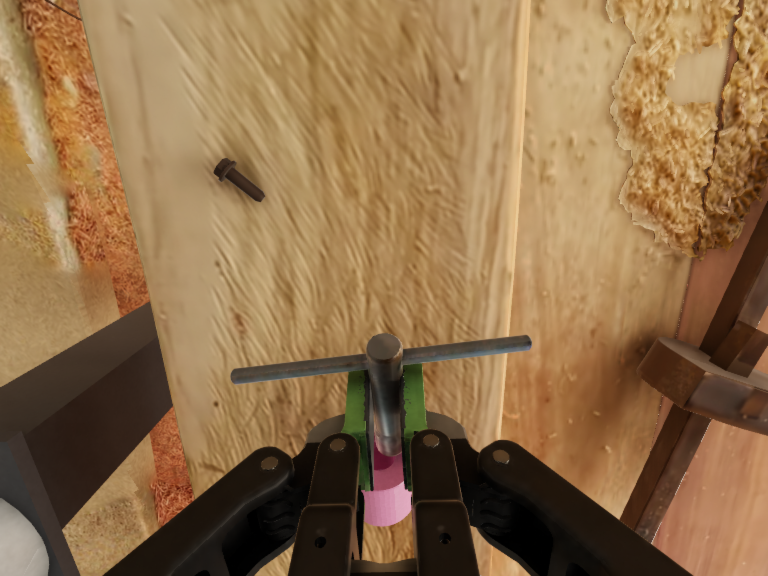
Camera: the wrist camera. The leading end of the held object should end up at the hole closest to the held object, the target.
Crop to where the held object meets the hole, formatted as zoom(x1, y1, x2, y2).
zoom(280, 340, 450, 510)
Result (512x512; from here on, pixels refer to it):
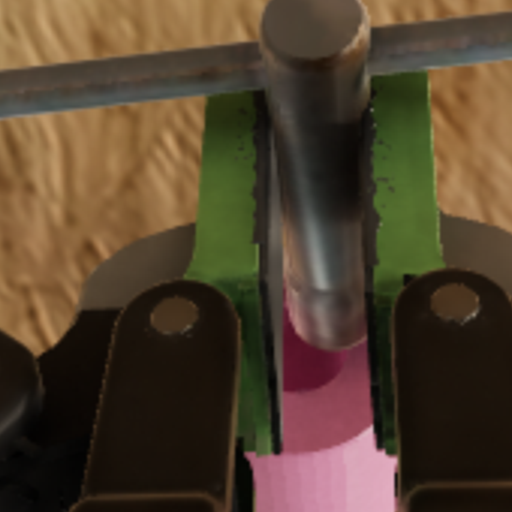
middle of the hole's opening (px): [298, 347]
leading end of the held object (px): [334, 307]
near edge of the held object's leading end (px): [338, 353]
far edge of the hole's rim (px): [296, 304]
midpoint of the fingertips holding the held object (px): [322, 135]
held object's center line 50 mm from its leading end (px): [321, 142]
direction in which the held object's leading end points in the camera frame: [0.05, 0.71, 0.71]
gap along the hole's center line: 3.0 mm
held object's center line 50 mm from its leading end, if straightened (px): [320, 80]
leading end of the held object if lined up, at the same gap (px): [297, 335]
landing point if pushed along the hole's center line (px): [335, 319]
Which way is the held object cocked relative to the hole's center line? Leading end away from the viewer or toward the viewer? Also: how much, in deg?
away, 12 degrees
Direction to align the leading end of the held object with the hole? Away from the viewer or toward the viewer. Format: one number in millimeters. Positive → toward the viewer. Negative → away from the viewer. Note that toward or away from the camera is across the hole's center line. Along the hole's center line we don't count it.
4.4
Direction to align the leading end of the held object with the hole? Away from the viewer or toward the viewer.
toward
